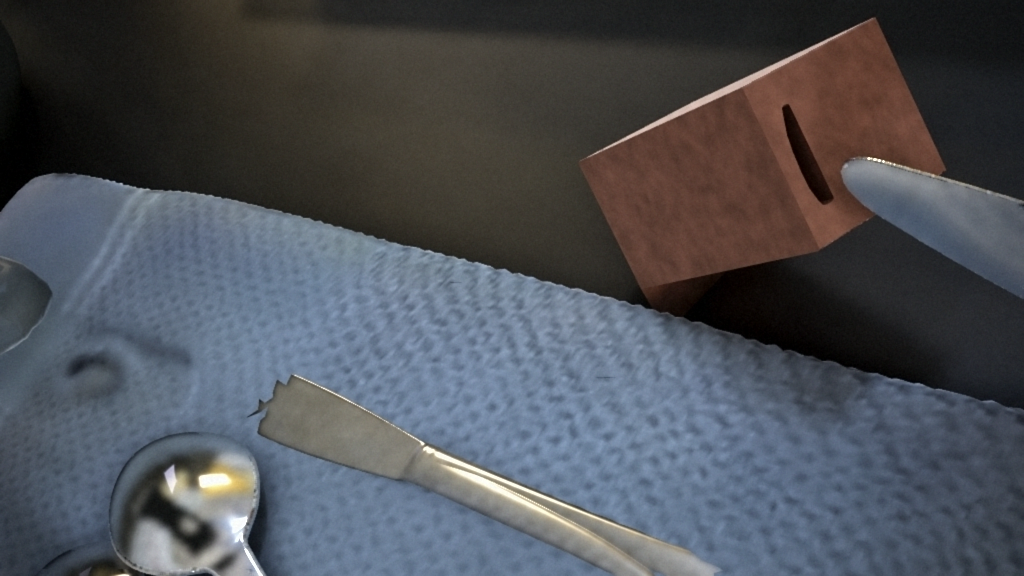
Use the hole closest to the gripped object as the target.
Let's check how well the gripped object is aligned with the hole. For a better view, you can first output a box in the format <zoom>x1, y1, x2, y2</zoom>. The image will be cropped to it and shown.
<zoom>674, 0, 1024, 350</zoom>
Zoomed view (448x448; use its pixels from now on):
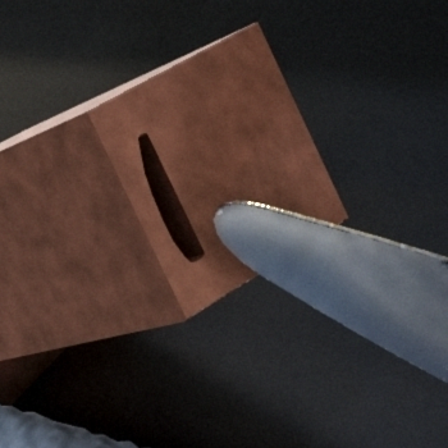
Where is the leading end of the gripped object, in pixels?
[214, 218]
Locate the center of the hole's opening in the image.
[166, 199]
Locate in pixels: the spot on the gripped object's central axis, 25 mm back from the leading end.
[368, 289]
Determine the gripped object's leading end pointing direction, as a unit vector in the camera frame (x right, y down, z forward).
[-0.49, -0.40, 0.77]
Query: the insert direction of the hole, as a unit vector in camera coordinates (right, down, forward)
[-0.40, 0.11, 0.91]
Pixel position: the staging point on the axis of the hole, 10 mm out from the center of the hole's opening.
[215, 183]
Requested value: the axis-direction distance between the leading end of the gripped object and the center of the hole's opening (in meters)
0.0075 m
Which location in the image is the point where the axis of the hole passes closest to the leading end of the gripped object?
[202, 187]
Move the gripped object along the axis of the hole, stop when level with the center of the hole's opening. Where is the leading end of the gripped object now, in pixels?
[178, 229]
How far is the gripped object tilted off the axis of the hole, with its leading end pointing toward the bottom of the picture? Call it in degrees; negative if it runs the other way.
-31
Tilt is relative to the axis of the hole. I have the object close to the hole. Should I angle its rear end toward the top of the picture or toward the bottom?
Top
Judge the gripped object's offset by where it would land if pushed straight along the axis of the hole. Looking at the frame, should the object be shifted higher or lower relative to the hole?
Higher
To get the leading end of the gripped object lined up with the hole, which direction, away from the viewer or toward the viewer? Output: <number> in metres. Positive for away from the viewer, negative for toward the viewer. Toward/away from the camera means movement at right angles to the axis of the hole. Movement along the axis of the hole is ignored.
-0.0004
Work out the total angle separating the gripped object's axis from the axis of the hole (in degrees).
31°
